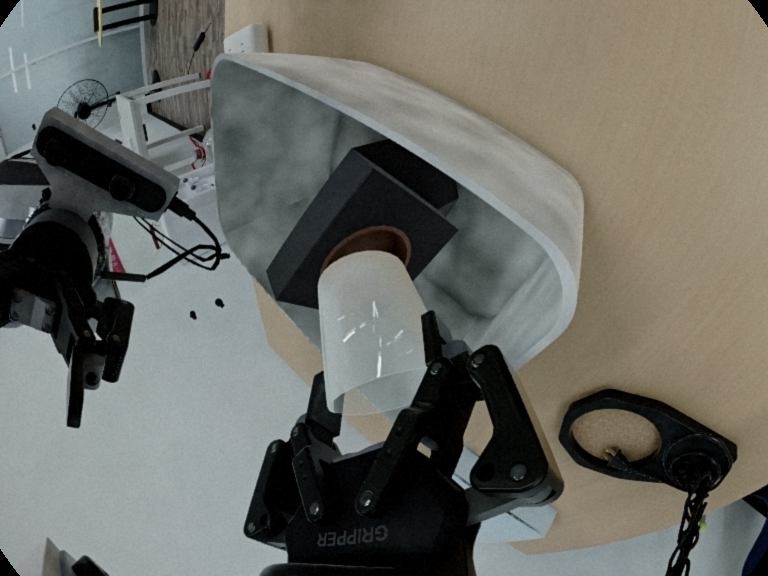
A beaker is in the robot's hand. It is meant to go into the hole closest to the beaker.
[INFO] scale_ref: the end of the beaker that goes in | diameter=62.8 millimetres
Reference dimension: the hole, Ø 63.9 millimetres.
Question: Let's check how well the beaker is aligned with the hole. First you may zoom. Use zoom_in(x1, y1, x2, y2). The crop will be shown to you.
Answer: zoom_in(240, 130, 510, 400)
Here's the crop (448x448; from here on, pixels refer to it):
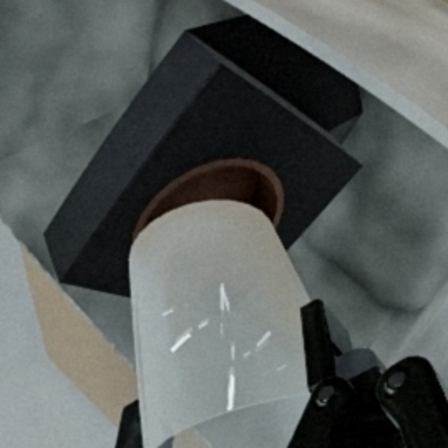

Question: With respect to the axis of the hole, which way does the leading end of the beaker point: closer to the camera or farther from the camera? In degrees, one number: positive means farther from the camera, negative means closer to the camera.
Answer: -1

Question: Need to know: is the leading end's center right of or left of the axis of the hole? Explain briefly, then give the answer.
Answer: Leading end at [202, 251], hole at [211, 229]
Gap along the axis ≈ 9.2 mm
Pushed straight in, it lands at [193, 236]
Its miss has a component of 18.9 px left
Scale that way ≈ 2.39 px/mm
Offset = 18.9 / 2.39 = 7.9 mm
Answer: Left

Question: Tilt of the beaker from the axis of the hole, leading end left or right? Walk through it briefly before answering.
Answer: Leading end at [202, 251]
50 mm back along its center line: [232, 360]
If it were straight, that would be at [262, 345]
The difference has a component of 33.3 px left
At about 2.81 px/mm, that's 33.3 / 2.81 = 11.9 mm
Its back end leans asin(11.9 / 50) = 14° that way, so its leading end points right
Answer: Right
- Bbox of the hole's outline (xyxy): [138, 165, 277, 283]
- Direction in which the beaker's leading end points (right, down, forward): [-0.25, -0.79, 0.56]
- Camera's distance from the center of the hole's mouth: 22.3 cm
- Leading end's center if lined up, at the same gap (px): [220, 243]
